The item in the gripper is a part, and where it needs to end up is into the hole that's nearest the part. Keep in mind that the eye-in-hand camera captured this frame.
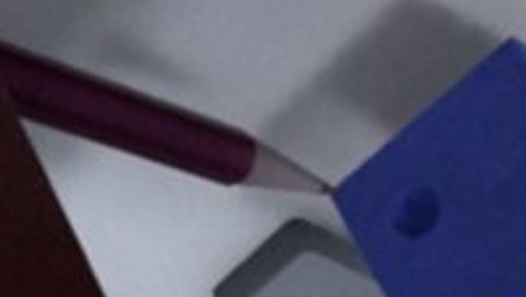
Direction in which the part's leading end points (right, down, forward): [0.75, 0.32, 0.58]
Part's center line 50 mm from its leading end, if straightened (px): (99, 118)

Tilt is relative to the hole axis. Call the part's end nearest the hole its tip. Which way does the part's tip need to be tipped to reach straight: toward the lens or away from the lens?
Away from the lens, by 7°.

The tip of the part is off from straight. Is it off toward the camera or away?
toward

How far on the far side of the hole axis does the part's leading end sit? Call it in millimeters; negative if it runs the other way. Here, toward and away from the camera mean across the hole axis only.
0

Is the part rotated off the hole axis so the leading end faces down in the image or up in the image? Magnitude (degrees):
Down, 1°

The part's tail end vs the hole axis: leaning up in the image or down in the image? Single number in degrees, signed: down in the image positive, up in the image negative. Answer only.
-1
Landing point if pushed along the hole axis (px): (414, 217)
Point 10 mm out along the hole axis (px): (381, 199)
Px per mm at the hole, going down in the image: 6.1
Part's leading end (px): (336, 193)
